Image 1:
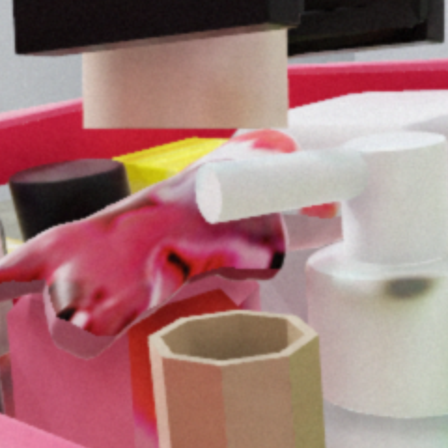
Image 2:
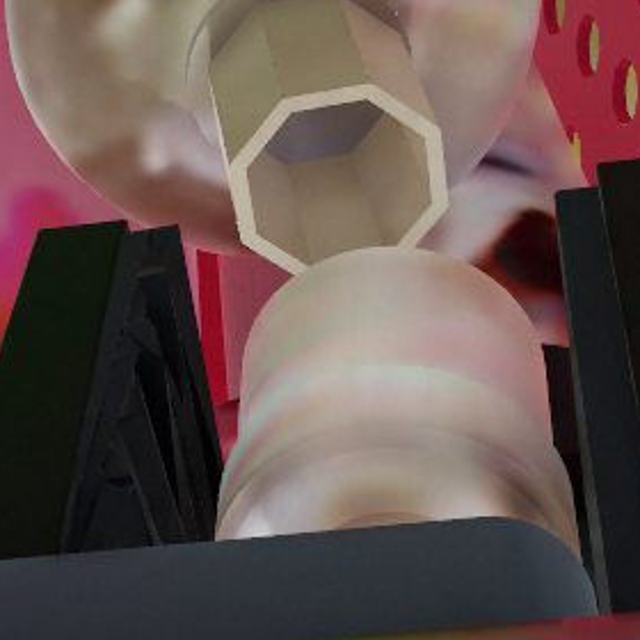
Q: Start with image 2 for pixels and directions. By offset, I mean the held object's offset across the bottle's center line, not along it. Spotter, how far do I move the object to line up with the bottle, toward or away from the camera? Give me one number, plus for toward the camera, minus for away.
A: +4 mm
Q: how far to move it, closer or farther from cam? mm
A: closer, 4 mm
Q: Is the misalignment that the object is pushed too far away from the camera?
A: Yes
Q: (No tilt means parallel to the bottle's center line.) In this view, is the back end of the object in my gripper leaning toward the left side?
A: Yes
